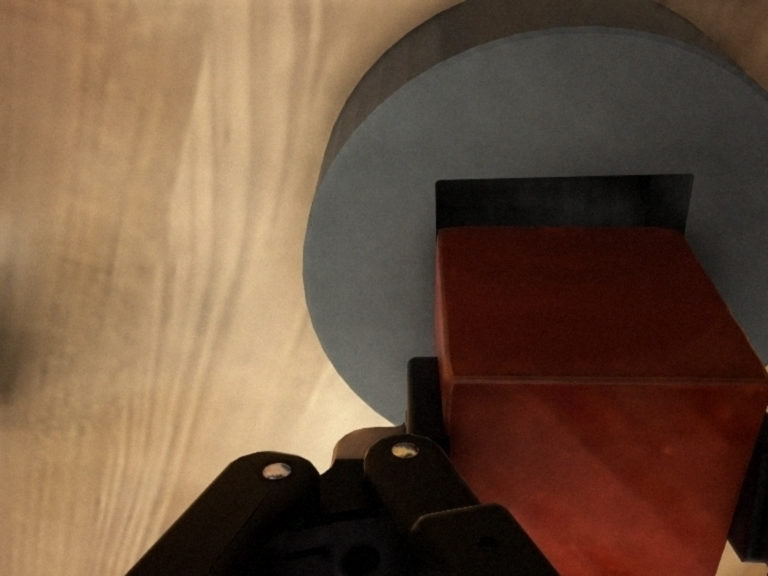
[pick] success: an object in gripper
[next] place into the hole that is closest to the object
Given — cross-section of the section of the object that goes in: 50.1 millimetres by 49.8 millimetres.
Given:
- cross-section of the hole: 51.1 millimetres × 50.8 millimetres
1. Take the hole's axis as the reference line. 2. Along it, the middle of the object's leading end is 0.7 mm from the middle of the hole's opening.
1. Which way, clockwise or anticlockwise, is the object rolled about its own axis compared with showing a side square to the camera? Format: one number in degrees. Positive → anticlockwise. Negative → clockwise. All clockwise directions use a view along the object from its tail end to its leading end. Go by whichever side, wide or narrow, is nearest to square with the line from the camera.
-16
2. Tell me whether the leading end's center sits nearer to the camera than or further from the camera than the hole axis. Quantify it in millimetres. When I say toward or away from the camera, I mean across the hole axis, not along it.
9.4 mm further
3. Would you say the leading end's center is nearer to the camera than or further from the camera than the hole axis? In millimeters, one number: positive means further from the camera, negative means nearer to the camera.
+9.4
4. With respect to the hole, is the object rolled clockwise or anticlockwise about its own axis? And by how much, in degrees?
2° clockwise
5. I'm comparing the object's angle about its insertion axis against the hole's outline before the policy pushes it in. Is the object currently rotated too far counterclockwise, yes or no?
No.
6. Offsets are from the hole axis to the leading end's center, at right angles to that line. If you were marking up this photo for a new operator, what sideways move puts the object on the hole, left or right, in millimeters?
Right, 3.9 mm
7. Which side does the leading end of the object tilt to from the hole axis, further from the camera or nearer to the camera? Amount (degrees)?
1° further
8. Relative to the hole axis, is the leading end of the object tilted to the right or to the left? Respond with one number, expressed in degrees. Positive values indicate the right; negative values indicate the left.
-1
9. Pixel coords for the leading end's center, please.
(546, 324)
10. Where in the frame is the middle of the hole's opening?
(555, 284)
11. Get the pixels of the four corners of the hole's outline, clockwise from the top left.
(435, 180), (695, 172), (659, 375), (438, 378)
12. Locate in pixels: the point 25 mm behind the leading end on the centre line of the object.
(564, 397)
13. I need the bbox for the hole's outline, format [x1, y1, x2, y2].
[435, 172, 695, 378]
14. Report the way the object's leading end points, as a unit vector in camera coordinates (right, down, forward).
[0.03, -0.53, 0.85]
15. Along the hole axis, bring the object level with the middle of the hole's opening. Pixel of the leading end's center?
(546, 323)
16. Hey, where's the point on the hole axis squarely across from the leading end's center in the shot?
(556, 286)
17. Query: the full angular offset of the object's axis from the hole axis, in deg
1
